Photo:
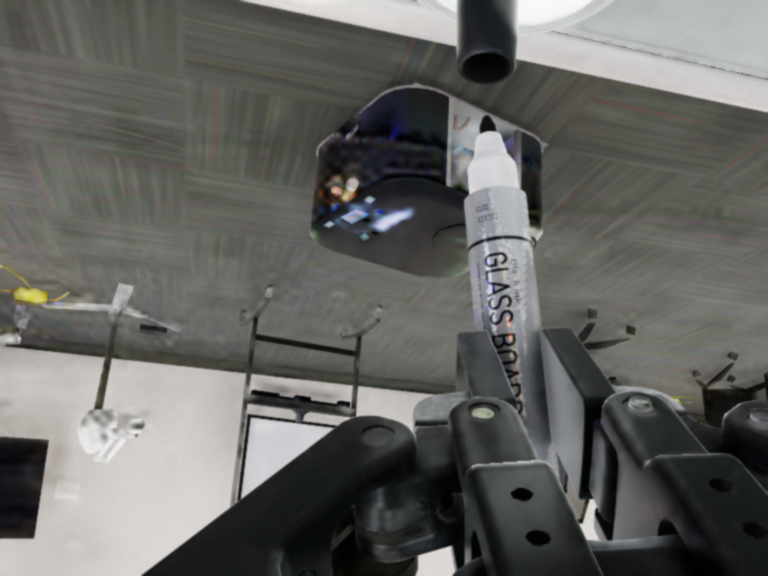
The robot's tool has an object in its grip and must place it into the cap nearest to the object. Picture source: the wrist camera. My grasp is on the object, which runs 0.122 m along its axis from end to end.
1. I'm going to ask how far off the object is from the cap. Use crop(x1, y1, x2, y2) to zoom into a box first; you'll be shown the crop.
crop(380, 0, 640, 260)
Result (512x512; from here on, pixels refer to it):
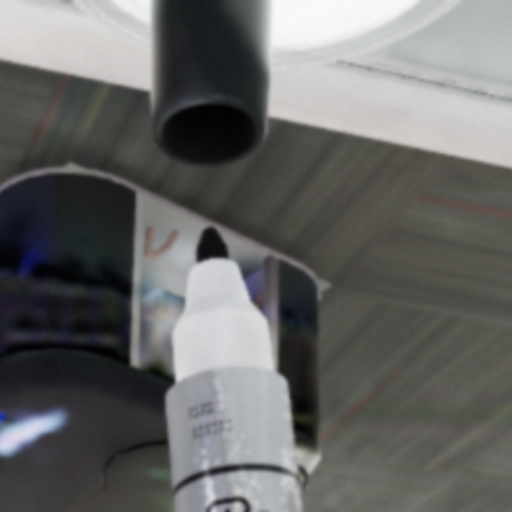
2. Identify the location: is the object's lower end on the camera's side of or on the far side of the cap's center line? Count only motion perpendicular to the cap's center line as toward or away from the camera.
Camera's side
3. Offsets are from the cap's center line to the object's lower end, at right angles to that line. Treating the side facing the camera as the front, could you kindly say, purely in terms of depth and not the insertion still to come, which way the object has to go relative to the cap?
Toward the back
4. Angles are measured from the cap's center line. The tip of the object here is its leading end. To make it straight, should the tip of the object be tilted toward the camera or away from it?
The tip should be tilted 2° away from the camera.
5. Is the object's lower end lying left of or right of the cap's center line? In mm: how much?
Right, 0.2 mm
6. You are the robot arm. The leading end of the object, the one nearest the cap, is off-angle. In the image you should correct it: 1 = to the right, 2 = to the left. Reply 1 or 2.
1
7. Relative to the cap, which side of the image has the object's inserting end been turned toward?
Left
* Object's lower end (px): (209, 228)
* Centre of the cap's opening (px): (209, 133)
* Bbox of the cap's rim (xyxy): [161, 103, 257, 162]
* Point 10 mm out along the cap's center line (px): (208, 194)
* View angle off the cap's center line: 53 degrees
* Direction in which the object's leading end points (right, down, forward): [-0.05, -0.95, 0.32]
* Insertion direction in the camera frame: [0.06, -0.94, 0.34]
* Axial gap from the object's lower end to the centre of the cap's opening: 18.6 mm
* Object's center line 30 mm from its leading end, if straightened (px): (206, 432)
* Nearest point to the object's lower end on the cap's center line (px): (207, 248)
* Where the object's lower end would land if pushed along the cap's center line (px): (211, 112)
